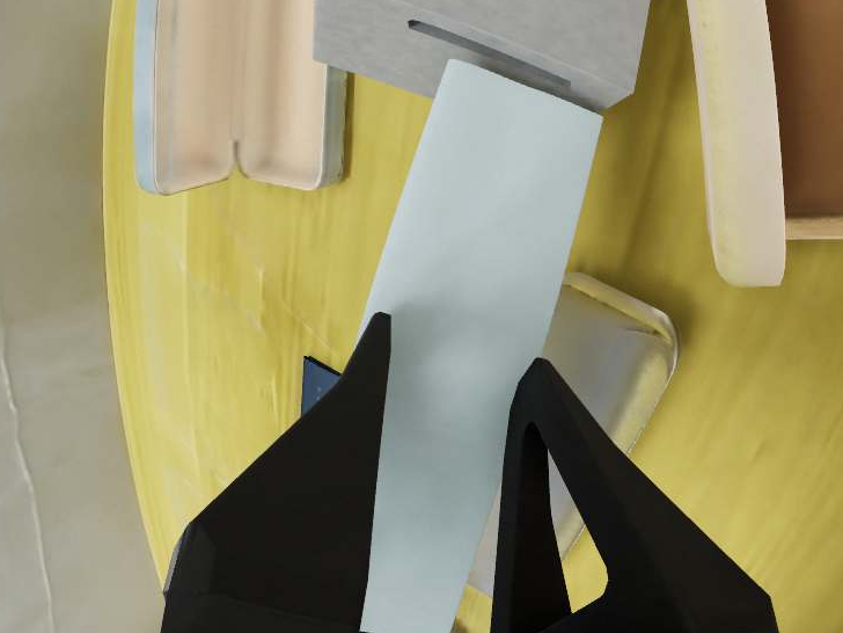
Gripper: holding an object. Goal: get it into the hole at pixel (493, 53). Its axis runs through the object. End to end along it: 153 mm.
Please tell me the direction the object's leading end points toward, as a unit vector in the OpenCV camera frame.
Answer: [0.27, -0.96, 0.08]

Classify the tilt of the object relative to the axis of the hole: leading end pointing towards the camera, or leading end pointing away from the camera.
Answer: towards

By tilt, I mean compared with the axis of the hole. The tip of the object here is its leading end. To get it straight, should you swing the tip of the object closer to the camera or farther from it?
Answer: farther

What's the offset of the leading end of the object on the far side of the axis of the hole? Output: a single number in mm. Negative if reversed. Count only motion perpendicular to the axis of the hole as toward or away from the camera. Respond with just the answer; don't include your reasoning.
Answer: 2.3

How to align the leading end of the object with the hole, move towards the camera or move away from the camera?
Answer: towards

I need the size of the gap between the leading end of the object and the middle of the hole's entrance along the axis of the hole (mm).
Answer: 5.2

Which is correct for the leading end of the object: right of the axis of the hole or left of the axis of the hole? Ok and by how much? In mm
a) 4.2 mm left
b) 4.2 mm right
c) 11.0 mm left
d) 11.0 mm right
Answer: d

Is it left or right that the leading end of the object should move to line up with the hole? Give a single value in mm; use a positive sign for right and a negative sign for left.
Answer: -11.0

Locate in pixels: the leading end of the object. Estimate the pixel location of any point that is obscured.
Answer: [530, 87]

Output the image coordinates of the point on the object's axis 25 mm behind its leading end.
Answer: [502, 183]

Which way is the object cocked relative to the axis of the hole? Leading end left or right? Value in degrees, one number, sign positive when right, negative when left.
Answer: 1

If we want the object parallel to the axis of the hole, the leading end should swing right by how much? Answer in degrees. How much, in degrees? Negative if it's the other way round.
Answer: -1

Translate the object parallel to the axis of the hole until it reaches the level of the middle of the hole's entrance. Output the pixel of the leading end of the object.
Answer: [535, 69]

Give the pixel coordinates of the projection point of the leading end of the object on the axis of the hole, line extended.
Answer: [487, 71]
